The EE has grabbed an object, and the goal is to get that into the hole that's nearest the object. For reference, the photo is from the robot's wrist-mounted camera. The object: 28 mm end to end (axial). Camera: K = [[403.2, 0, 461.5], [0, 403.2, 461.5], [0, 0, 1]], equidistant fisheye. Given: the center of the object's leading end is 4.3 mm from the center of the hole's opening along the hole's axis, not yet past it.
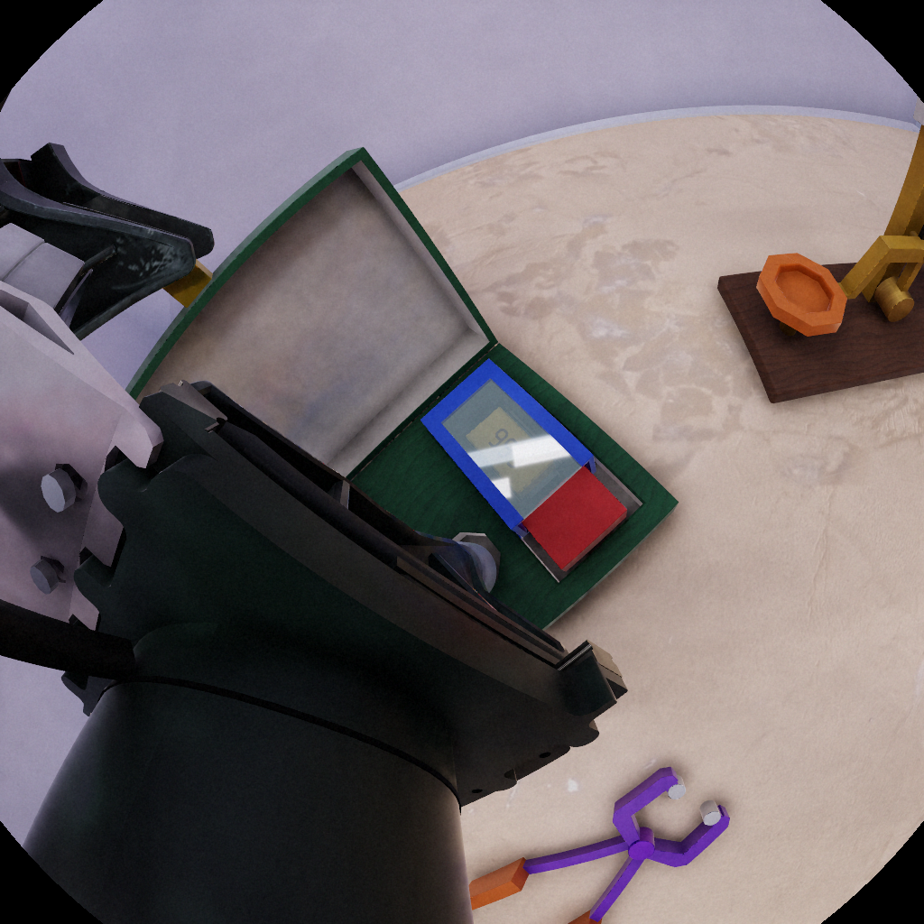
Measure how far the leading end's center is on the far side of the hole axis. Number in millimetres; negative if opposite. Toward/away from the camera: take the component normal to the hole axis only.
-4
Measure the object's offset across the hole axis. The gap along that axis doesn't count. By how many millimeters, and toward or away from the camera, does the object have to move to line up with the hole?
4 mm away from the camera.
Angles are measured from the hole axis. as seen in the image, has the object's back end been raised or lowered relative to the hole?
it's been lowered.
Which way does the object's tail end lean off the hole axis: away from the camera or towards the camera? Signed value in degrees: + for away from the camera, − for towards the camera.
5
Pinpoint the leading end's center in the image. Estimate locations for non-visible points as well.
(470, 572)
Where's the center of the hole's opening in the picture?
(467, 564)
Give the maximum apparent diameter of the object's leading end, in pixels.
59
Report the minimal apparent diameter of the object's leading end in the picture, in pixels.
53
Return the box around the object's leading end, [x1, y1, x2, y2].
[444, 543, 497, 601]
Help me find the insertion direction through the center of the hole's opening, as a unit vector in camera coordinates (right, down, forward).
[0.37, 0.33, 0.87]
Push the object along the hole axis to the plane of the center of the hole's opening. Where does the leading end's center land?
(473, 573)
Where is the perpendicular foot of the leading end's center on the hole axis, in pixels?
(464, 563)
